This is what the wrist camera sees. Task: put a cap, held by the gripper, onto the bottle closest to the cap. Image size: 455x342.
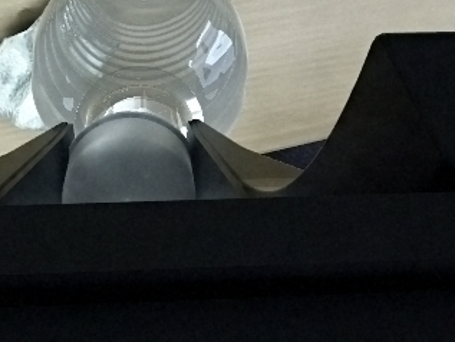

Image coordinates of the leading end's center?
(130, 174)
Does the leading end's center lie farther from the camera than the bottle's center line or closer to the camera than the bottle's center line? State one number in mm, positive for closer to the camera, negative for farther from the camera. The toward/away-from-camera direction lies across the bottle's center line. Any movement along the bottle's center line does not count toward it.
-2
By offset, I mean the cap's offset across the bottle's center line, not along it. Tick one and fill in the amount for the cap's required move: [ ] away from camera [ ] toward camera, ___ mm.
Toward camera, 2 mm
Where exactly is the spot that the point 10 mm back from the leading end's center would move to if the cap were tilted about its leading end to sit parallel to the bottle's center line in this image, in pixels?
(129, 202)
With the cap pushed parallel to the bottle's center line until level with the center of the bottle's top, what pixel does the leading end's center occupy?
(130, 162)
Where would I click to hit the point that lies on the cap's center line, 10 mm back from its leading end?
(129, 198)
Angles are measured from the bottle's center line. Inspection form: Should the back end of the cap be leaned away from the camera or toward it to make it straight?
The back end should be leaned 5° away from the camera.
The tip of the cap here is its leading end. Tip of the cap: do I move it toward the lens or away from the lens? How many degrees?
Toward the lens, 5°
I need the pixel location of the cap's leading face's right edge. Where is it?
(197, 175)
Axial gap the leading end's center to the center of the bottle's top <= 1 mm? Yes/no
No
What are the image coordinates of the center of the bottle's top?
(138, 152)
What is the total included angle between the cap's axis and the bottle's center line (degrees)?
5
